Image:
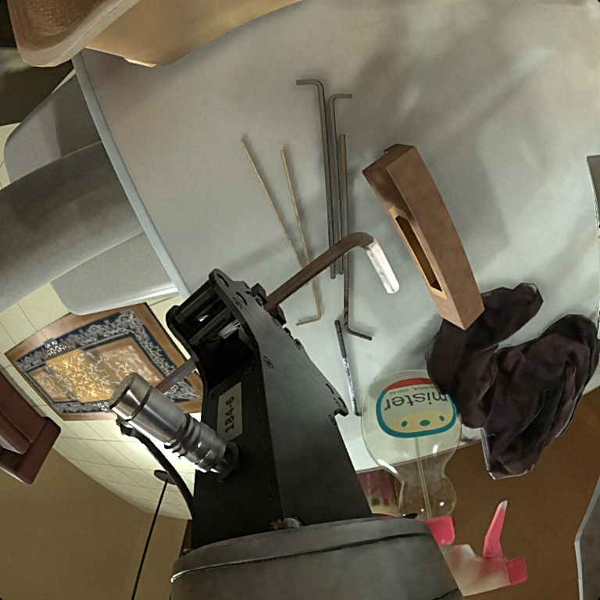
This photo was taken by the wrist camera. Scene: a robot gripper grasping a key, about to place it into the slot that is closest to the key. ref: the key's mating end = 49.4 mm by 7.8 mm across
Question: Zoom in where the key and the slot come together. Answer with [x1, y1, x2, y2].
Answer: [290, 140, 540, 390]
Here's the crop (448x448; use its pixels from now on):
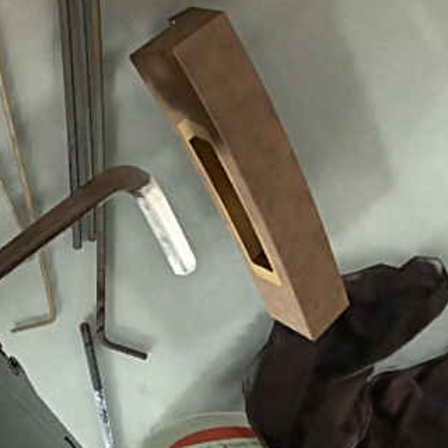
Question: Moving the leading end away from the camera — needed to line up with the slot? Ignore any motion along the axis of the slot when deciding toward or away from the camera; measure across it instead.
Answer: No
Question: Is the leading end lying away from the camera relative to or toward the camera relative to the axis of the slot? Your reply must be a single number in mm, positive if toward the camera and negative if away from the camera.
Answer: -17
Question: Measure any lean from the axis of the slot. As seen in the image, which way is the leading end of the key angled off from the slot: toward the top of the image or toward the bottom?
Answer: bottom
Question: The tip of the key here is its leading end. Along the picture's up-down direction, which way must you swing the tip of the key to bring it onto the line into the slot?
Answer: Upward
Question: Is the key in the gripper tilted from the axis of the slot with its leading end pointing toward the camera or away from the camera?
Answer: Toward
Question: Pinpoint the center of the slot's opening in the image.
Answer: (233, 206)
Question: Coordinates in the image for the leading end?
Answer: (170, 206)
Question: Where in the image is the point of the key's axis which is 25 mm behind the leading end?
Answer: (112, 250)
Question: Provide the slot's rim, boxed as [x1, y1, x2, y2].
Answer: [189, 135, 273, 272]
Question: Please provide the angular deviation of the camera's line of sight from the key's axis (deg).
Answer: 78°
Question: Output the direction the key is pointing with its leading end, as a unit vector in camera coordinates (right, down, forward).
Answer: [0.79, -0.60, -0.11]
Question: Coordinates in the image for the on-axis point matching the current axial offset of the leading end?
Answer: (210, 227)
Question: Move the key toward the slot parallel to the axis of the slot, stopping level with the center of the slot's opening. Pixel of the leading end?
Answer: (191, 187)
